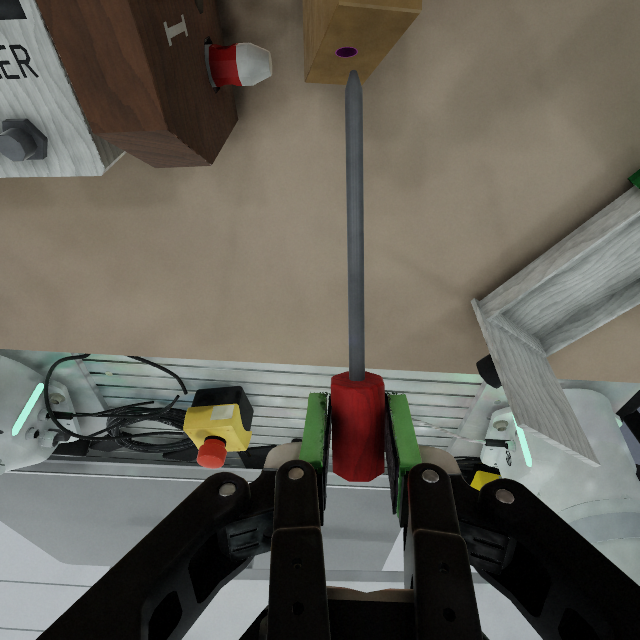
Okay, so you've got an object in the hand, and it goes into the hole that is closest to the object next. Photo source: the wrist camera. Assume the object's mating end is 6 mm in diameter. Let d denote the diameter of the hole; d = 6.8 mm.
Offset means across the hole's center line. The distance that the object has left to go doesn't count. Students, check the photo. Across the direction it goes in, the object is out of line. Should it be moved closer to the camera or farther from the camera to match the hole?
Farther

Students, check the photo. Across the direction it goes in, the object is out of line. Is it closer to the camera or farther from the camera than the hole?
Closer

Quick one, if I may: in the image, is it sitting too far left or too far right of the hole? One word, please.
right

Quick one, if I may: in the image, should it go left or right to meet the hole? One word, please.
left
